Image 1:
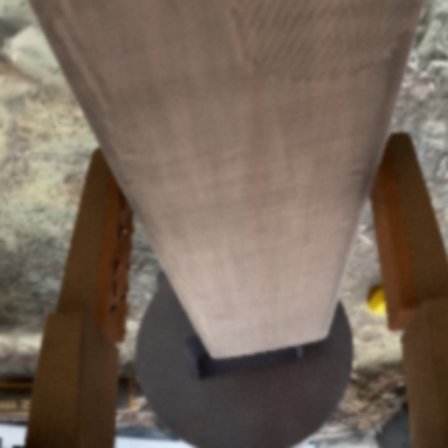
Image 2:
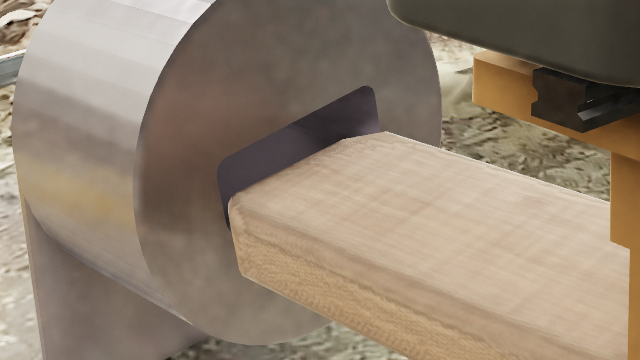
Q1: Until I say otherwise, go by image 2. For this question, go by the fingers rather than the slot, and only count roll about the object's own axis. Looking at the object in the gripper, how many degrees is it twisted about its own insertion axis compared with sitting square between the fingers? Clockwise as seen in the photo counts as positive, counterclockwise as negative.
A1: -8°

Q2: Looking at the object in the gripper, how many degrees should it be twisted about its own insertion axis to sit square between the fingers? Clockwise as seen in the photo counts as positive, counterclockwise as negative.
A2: 8°

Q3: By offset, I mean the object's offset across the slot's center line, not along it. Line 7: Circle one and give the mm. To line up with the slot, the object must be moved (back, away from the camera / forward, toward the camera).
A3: Back, away from the camera, 7.5 mm

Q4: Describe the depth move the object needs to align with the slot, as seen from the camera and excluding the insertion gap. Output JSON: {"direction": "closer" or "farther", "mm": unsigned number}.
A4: {"direction": "farther", "mm": 7.5}

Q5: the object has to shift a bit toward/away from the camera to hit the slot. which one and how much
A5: away, 7.5 mm

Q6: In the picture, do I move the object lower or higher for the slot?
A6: Move it higher in the picture.
